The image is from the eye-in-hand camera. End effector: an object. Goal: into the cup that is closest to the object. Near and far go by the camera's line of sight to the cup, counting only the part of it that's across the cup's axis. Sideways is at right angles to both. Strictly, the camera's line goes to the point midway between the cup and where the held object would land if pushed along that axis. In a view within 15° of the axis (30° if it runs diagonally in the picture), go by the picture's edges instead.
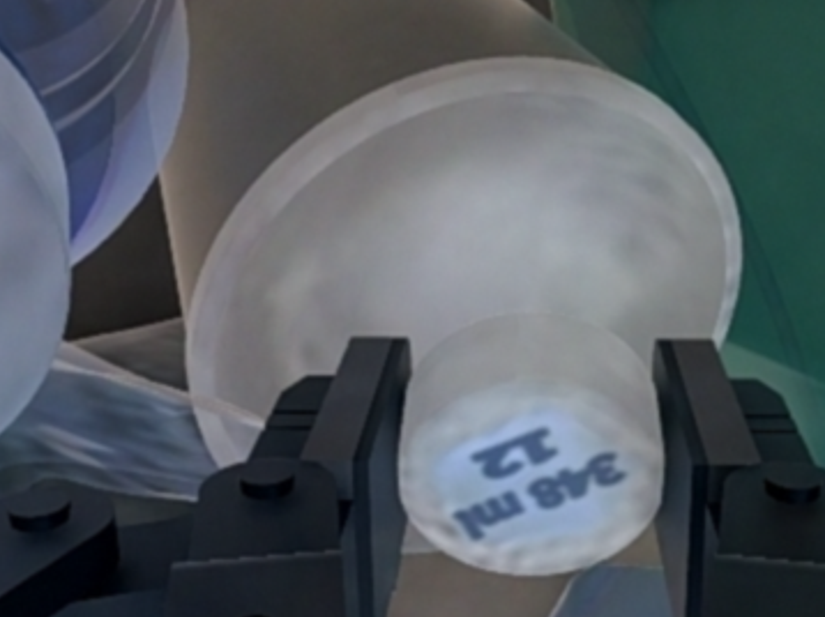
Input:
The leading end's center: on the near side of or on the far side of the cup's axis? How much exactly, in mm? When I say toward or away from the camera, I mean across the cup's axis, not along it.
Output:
far side, 0.2 mm
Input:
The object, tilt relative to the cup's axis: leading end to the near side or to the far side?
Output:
far side
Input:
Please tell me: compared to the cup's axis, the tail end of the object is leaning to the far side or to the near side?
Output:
near side
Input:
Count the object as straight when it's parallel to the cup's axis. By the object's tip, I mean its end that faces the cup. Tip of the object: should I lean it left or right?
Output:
Left.
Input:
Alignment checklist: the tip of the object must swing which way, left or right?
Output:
left
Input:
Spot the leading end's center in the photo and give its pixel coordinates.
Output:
(530, 409)
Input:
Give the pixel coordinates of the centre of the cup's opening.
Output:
(486, 338)
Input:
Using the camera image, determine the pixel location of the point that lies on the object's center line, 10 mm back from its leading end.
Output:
(531, 466)
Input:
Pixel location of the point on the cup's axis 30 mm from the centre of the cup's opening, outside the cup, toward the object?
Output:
(578, 490)
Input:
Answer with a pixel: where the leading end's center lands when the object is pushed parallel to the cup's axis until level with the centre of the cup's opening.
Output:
(488, 339)
